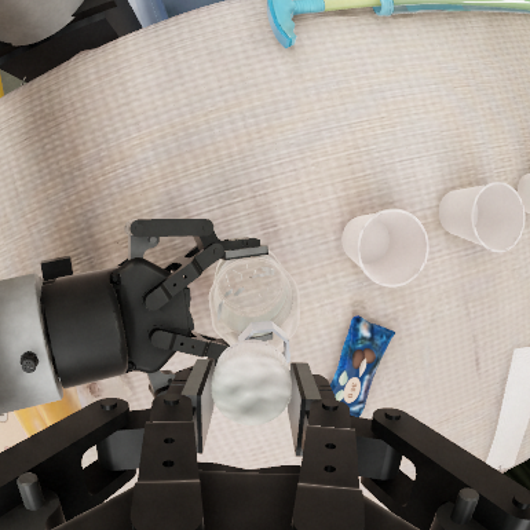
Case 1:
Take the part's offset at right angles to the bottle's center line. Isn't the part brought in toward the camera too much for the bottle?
Yes
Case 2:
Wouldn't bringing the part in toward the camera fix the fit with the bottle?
No
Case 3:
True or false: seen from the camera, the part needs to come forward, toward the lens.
False
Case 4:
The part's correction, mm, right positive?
7.1 mm
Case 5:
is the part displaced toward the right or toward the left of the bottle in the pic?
toward the left
